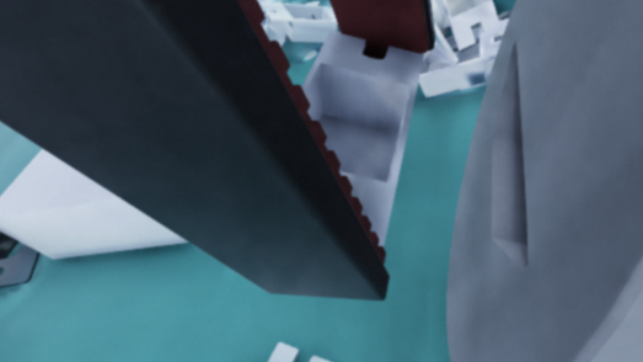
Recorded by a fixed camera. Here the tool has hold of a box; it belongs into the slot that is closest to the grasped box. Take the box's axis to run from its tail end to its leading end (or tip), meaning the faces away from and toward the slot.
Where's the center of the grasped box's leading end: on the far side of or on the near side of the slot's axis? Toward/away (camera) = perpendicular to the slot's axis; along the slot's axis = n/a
Far side

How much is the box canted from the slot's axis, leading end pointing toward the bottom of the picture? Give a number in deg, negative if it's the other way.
0.8

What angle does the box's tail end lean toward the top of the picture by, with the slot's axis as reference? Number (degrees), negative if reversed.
0.8

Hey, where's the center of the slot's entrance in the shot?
[505, 154]

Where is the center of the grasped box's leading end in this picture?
[403, 154]

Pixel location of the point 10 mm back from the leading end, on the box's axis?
[360, 146]

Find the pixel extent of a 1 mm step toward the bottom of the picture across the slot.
5.2

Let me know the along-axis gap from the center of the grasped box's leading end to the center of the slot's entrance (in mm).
21

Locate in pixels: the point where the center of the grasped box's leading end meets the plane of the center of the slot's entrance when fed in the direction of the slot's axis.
[493, 171]
